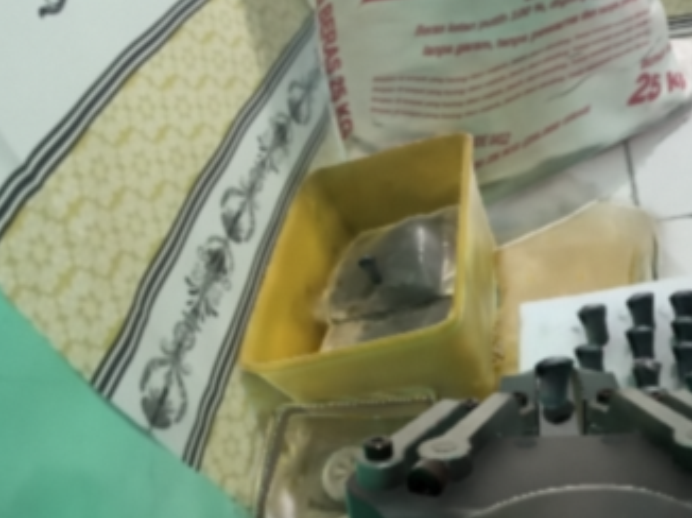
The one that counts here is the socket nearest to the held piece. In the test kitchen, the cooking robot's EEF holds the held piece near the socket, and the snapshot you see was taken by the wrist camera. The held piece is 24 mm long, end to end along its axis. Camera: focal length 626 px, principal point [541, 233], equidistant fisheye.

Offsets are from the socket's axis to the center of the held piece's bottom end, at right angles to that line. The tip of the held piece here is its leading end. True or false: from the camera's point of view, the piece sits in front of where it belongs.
True
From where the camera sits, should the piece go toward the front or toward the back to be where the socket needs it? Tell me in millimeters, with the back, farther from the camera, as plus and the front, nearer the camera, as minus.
+6.9 mm
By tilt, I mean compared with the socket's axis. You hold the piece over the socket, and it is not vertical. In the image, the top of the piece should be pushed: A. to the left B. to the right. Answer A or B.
A
